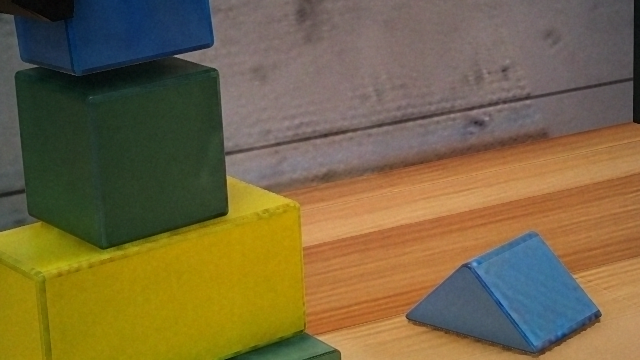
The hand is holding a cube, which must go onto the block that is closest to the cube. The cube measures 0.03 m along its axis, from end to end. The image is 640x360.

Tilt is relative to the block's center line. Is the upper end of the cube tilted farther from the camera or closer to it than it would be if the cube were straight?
farther
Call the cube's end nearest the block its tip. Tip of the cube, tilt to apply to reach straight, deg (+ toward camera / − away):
-4.5°
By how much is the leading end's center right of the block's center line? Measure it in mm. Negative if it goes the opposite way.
0.4
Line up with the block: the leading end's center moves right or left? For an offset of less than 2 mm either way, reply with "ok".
ok
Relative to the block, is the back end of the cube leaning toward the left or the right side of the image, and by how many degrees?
Toward the left side, 3.9 degrees
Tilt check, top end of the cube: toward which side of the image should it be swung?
Right
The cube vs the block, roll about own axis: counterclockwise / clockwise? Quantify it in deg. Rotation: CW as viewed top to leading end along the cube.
7.1 degrees clockwise
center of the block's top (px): [115, 69]
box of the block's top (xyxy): [10, 43, 222, 97]
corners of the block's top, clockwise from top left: [10, 70], [139, 43], [222, 67], [88, 97]
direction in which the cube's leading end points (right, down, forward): [0.12, 0.96, 0.23]
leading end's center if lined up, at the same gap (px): [114, 55]
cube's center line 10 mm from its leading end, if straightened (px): [112, 4]
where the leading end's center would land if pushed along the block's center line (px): [117, 69]
